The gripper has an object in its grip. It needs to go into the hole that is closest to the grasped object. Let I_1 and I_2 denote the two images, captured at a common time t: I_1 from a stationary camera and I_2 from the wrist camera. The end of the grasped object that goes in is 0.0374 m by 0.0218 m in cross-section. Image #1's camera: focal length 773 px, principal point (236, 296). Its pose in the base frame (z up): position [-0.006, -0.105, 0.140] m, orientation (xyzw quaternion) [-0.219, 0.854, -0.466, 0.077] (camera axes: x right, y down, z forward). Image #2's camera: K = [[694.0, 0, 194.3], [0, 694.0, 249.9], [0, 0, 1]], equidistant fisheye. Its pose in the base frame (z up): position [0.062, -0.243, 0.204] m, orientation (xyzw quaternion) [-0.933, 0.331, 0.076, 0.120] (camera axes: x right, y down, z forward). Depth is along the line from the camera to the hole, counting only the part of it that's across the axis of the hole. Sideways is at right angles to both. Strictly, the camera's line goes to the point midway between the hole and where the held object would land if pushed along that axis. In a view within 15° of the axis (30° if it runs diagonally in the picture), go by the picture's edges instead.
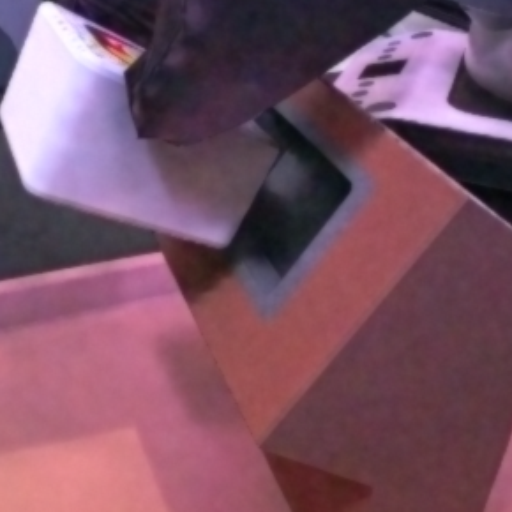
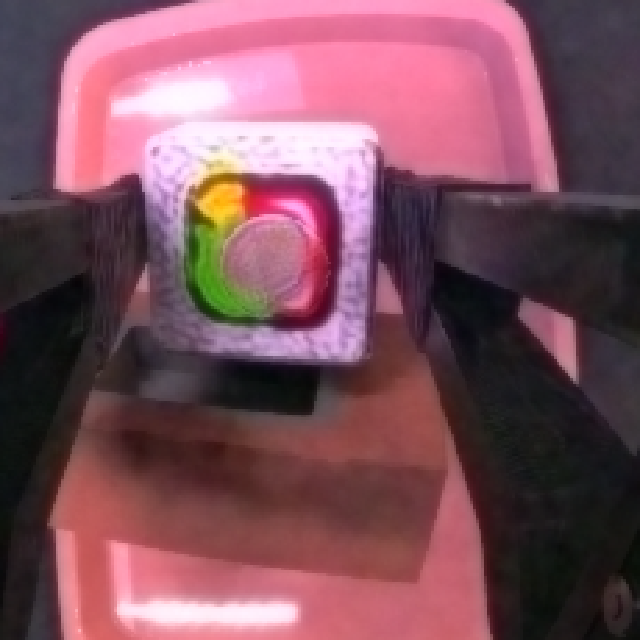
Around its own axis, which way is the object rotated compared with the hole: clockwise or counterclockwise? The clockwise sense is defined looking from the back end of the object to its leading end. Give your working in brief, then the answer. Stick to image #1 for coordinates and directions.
Across its leading end, its midline runs from (198, 209) to (248, 112)
Matched to the hole, that would run from (197, 208) to (248, 113)
So it's rolled about 2° counterclockwise
So: counterclockwise
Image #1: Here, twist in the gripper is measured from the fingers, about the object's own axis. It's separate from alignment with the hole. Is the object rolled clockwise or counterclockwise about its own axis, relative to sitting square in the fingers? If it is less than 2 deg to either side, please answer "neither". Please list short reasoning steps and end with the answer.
Across its leading end, its midline runs from (198, 209) to (248, 112)
Square in the fingers, that would run from (200, 211) to (245, 110)
So it's rolled about 7° clockwise
So: clockwise
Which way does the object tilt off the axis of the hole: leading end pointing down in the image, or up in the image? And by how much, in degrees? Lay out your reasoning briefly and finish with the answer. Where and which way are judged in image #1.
Leading end at (222, 162)
30 mm back along its center line: (77, 104)
If it were straight, that would be at (88, 81)
The difference has a component of 26.1 px down in the image
At about 5.94 px/mm, that's 26.1 / 5.94 = 4.4 mm
Its back end leans asin(4.4 / 30) = 8° that way, so its leading end points up in the image
So: 8 deg up
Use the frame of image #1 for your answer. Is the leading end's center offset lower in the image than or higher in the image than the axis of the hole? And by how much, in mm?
0.4 mm higher
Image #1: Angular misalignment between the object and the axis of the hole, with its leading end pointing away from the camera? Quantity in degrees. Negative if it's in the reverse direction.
-1
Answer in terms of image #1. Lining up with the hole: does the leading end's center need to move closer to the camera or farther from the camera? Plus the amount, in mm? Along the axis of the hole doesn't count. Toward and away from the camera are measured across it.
9.6 mm closer
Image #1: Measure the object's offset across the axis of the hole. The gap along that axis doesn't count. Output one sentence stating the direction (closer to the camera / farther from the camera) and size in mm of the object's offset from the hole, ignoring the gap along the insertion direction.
The object is 9.6 mm farther from the camera.
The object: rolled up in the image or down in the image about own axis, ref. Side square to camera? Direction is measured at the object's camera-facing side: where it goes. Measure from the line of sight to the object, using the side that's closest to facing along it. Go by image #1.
down
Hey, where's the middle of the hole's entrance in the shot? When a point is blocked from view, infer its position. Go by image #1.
(267, 191)
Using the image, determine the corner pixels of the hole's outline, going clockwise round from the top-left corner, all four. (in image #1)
(268, 100), (355, 186), (266, 299), (200, 195)
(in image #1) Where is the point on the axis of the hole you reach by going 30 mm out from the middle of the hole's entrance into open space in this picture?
(134, 111)
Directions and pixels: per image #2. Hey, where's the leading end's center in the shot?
(265, 340)
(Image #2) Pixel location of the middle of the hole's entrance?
(213, 366)
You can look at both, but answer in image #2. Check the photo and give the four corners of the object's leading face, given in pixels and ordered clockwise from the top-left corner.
(181, 313), (365, 325), (366, 372), (153, 355)
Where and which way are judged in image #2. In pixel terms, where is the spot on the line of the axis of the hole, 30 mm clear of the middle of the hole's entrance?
(210, 215)
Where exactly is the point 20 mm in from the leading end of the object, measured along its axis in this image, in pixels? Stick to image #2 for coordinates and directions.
(268, 232)
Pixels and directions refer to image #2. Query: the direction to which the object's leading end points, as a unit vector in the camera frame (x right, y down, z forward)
[0.01, 0.96, 0.27]
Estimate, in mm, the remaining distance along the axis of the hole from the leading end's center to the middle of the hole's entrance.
6.0 mm
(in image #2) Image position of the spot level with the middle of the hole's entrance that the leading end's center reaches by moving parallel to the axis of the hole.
(265, 367)
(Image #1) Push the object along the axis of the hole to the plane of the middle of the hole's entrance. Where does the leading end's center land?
(245, 176)
